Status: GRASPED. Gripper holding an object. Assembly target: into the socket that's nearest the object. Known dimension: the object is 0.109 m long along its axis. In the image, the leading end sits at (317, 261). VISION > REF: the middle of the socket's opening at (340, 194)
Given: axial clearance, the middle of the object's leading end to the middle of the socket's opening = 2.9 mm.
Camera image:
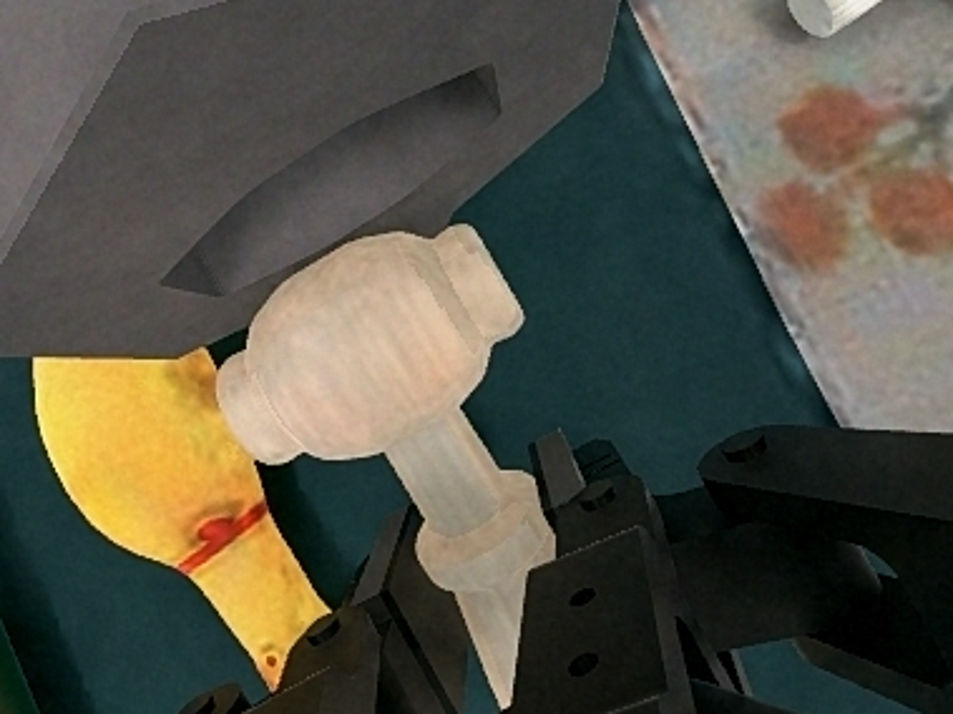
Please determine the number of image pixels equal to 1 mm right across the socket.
7.2
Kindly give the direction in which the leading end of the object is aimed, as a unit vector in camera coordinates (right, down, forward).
[-0.51, -0.84, -0.17]
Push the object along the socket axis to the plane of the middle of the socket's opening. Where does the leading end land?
(308, 245)
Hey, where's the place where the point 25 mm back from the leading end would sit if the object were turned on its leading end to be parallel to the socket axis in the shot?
(399, 402)
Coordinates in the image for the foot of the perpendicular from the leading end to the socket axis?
(350, 211)
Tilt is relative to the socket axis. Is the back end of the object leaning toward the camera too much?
No
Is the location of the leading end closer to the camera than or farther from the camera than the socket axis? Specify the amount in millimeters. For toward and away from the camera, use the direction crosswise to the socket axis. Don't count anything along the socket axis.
12.8 mm farther
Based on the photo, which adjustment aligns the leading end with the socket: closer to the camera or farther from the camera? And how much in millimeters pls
12.8 mm closer
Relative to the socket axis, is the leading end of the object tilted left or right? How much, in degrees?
1° left
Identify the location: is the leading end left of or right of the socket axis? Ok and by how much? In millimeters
7.9 mm left
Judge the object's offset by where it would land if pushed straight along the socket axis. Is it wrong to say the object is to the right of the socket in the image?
Yes
